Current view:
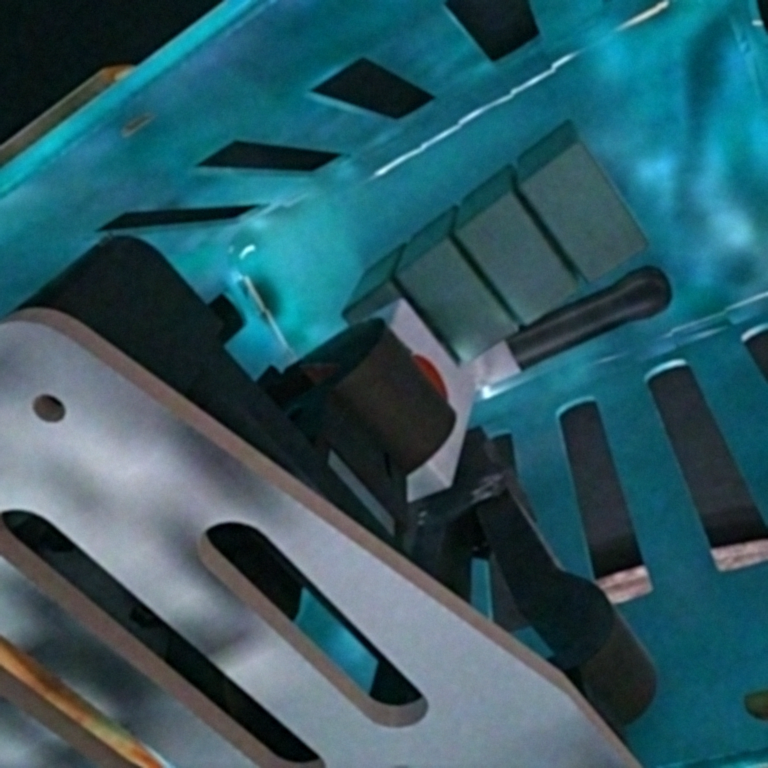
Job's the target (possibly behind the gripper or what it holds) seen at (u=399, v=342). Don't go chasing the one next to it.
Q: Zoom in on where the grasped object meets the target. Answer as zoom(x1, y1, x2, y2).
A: zoom(250, 180, 570, 500)
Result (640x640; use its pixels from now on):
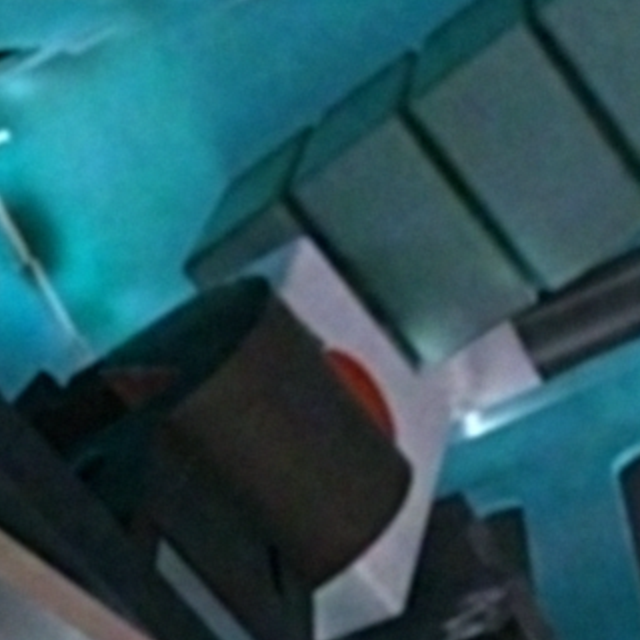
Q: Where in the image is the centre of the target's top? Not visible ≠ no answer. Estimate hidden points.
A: [299, 324]
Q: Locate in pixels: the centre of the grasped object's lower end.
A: [325, 358]
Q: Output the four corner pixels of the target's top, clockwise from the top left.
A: [175, 270], [275, 196], [422, 377], [321, 441]
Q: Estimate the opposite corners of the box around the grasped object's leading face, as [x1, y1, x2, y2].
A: [194, 231, 454, 471]
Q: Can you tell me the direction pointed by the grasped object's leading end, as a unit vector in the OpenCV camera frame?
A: [0.25, -0.59, 0.77]
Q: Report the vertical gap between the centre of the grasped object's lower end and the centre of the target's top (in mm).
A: 17
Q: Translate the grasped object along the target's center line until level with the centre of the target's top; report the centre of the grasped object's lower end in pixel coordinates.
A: [338, 310]
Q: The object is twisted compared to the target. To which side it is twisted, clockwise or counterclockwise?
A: Clockwise
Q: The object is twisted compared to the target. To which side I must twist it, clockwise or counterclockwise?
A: Counterclockwise
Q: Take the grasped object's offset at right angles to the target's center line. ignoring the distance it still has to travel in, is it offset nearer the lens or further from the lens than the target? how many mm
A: nearer the lens, 4 mm
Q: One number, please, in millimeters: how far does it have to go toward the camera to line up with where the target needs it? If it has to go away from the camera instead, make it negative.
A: -4 mm
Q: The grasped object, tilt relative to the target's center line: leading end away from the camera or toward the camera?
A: toward
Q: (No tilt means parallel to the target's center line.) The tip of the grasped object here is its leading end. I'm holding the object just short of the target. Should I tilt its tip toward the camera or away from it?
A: Away from the camera.
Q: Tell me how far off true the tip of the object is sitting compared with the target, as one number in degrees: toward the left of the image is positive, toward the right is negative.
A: -3°
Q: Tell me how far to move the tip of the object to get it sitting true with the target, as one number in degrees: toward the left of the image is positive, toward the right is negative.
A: 3°
